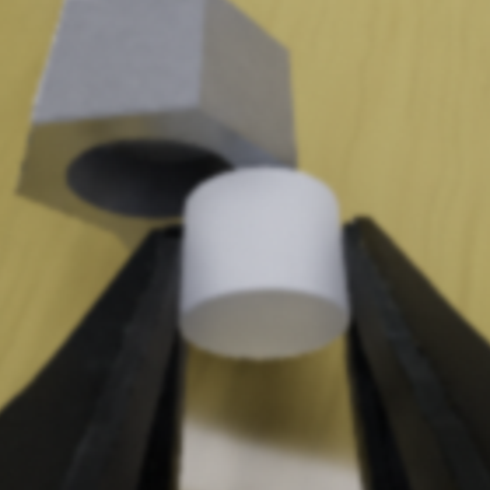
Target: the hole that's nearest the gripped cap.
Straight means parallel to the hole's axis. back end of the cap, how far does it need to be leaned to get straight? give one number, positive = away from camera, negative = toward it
+7°
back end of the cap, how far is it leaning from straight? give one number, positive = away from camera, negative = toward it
-7°
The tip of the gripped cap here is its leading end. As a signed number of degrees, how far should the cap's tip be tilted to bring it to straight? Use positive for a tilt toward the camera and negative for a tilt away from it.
+7°
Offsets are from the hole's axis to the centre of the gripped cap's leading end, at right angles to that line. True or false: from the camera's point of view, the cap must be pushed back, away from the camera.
False
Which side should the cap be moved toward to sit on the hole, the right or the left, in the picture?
left
